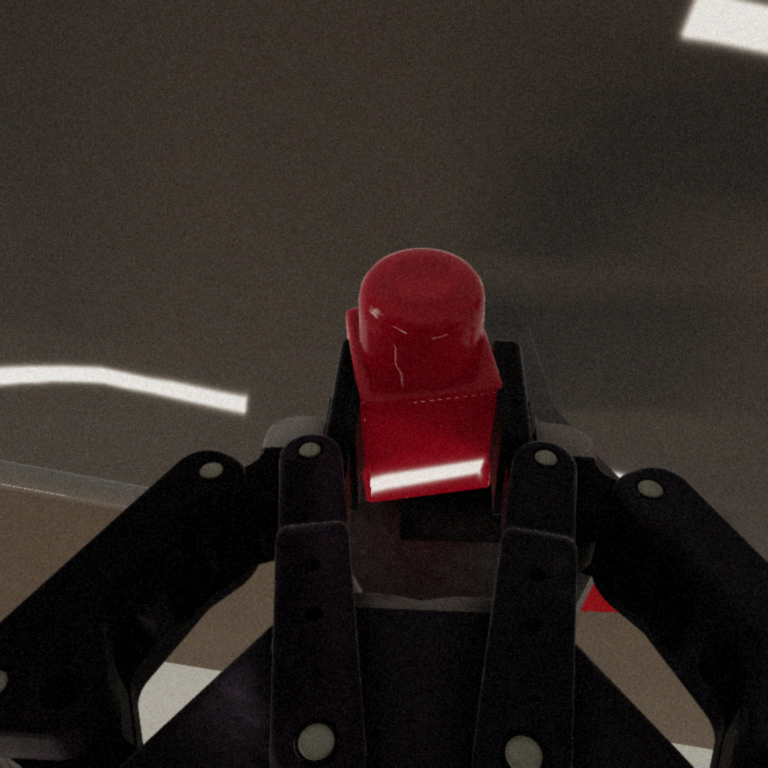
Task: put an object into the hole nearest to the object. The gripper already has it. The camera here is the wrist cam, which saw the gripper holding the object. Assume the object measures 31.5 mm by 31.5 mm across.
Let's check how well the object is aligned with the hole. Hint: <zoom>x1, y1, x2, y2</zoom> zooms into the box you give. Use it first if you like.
<zoom>200, 240, 600, 640</zoom>
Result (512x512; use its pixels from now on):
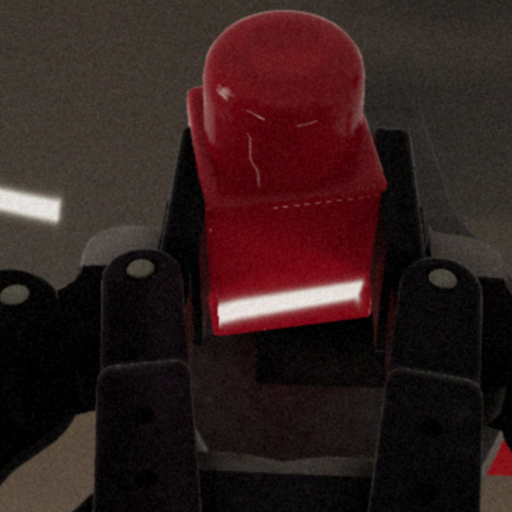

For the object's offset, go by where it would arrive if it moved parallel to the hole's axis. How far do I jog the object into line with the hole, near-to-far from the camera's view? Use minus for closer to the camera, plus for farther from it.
-1.4 mm

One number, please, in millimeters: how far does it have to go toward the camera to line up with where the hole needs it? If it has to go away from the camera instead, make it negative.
+1.4 mm
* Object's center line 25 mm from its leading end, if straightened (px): [282, 181]
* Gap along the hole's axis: 14.7 mm
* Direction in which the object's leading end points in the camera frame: [0.02, 0.67, 0.74]

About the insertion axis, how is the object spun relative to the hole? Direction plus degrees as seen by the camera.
CCW 11°

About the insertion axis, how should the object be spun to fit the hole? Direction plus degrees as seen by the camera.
CW 11°
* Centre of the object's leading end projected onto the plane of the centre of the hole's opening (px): [279, 304]
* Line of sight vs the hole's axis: 34°

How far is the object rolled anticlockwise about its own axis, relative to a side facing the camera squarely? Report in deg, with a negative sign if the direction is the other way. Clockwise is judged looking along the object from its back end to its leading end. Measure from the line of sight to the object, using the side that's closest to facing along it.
10

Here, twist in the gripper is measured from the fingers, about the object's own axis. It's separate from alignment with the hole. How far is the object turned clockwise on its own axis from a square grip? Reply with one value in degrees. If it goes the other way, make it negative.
-11

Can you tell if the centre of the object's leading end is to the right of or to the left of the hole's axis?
Left

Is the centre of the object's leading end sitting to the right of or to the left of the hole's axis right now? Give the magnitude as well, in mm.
Left, 13.0 mm
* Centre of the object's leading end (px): [280, 263]
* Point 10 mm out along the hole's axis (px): [342, 287]
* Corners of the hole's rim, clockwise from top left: [260, 248], [414, 252], [427, 389], [255, 383]
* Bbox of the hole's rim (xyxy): [255, 248, 427, 389]

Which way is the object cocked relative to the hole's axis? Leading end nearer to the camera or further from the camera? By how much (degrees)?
0°
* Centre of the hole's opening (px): [339, 314]
